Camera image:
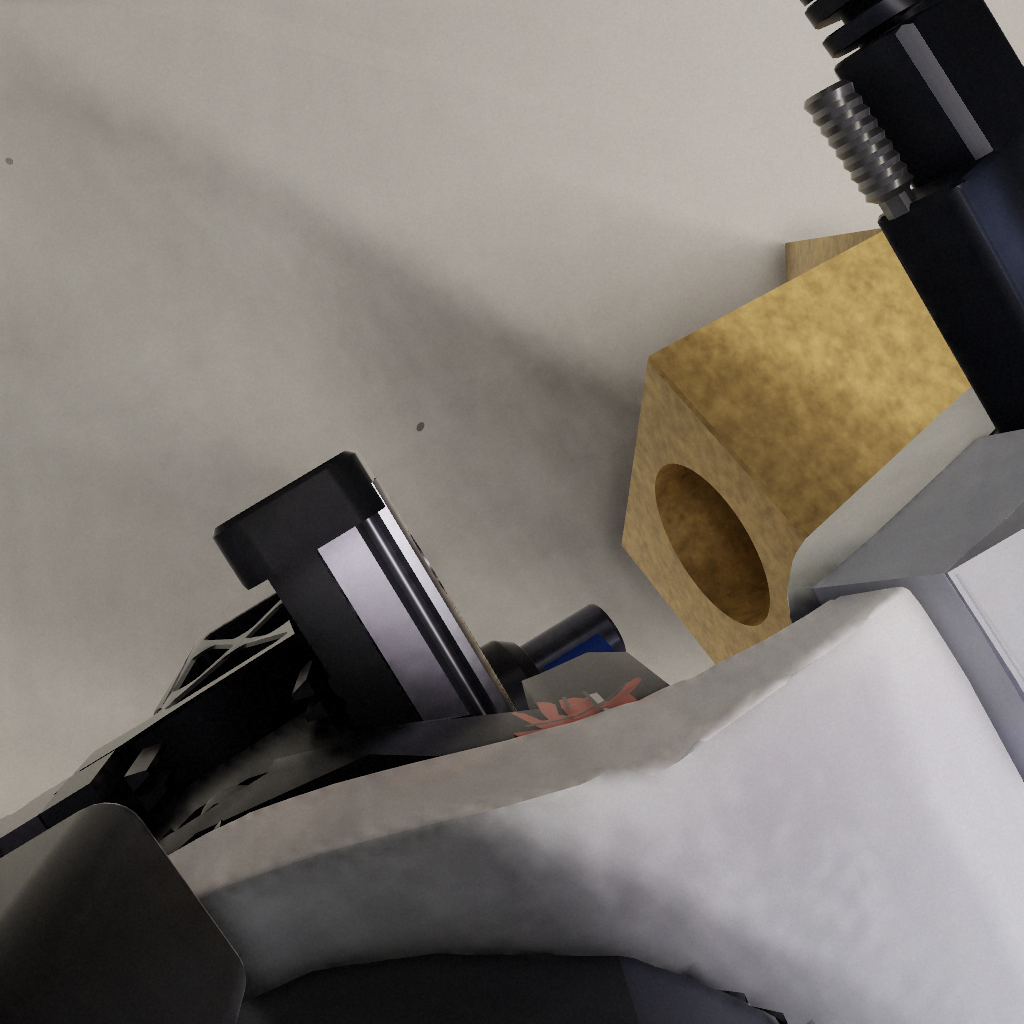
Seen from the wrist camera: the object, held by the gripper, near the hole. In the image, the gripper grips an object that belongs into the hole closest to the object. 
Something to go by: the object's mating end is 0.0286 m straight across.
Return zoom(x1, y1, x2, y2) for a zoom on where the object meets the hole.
zoom(500, 340, 920, 760)
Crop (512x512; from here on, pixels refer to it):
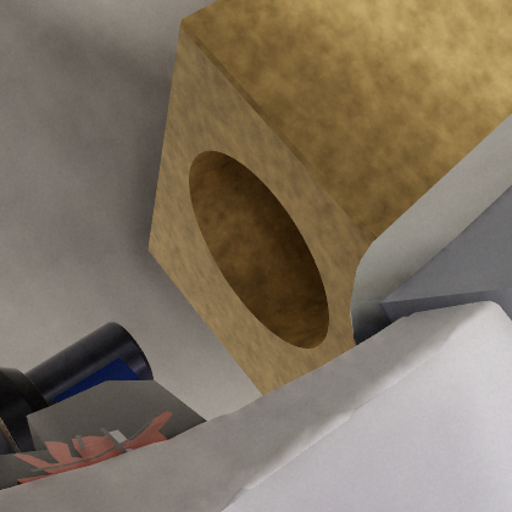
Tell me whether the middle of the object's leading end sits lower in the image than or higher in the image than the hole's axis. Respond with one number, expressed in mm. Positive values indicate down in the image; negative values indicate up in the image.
3.2
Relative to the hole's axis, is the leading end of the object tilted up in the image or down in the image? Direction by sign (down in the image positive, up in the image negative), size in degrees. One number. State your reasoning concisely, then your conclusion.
Leading end at (131, 353)
10 mm back along its center line: (67, 393)
If it were straight, that would be at (67, 392)
The difference has a component of 0.9 px down in the image
At about 7.88 px/mm, that's 0.9 / 7.88 = 0.1 mm
Its back end leans asin(0.1 / 10) = 1° that way, so its leading end points up in the image
Answer: -1
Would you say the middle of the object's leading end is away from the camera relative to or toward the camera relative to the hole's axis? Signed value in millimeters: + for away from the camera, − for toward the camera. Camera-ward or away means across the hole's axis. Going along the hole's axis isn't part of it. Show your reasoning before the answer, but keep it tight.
Leading end at (131, 353), hole at (255, 250)
Gap along the axis ≈ 23.1 mm
Pushed straight in, it lands at (272, 268)
Its miss has a component of 4.6 px toward the camera
Scale that way ≈ 2.92 px/mm
Offset = 4.6 / 2.92 = 1.6 mm
Answer: -1.6
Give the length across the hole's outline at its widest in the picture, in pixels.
225 px
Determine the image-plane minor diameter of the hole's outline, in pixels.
88 px
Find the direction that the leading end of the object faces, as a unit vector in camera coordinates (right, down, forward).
[0.84, -0.48, 0.27]
